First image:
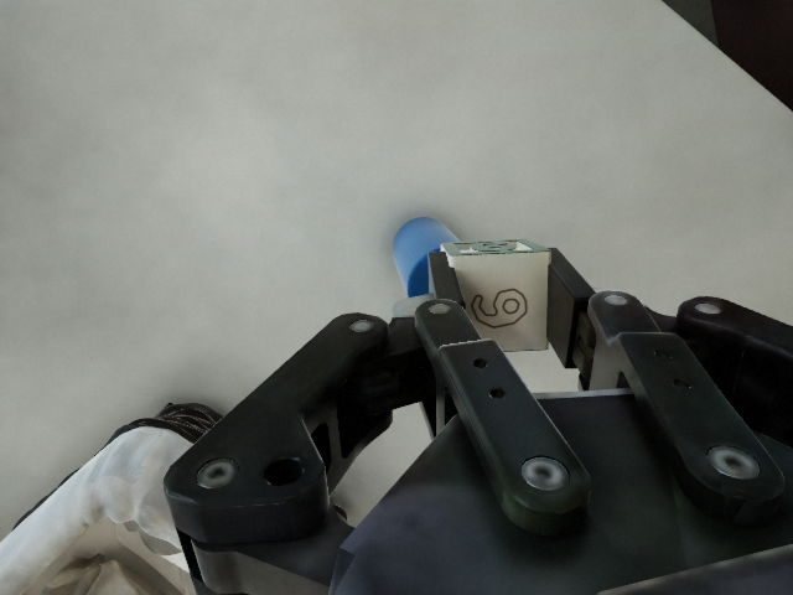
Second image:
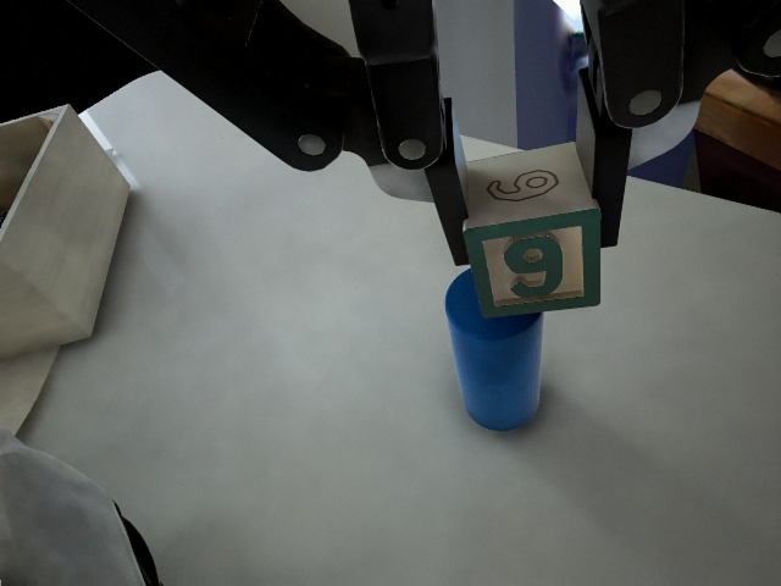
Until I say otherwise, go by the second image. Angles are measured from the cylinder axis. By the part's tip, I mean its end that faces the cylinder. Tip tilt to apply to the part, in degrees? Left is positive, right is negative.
+5.4°
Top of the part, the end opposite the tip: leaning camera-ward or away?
Away
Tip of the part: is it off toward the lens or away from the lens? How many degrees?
Toward the lens, 6.3°
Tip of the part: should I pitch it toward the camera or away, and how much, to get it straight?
Away, 6.3°
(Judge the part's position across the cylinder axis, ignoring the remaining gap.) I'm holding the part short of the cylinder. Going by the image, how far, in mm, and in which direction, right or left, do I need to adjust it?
11.4 mm, left
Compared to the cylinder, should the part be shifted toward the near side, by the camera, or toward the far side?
Toward the near side, 3.2 mm.
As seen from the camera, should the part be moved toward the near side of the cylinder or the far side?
near
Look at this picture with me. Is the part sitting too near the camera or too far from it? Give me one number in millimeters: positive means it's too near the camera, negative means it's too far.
-3.2 mm
